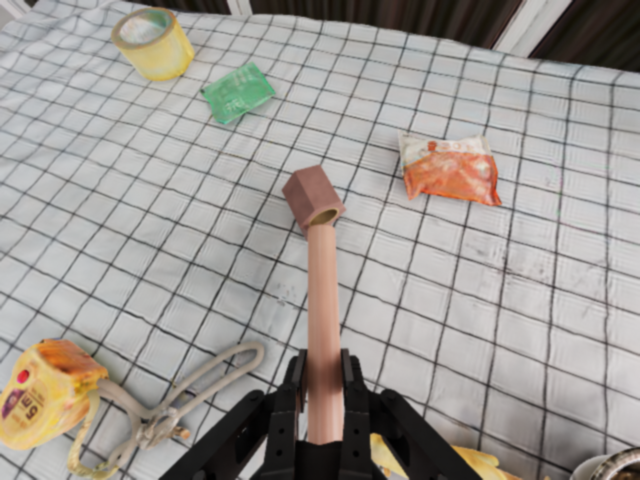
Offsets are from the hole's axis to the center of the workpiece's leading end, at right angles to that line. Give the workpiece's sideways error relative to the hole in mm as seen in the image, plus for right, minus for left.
-7 mm
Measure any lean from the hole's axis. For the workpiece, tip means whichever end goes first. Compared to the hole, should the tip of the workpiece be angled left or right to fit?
Left.
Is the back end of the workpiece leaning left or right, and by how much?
Left, 24°
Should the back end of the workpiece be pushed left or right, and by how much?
Right, 24°
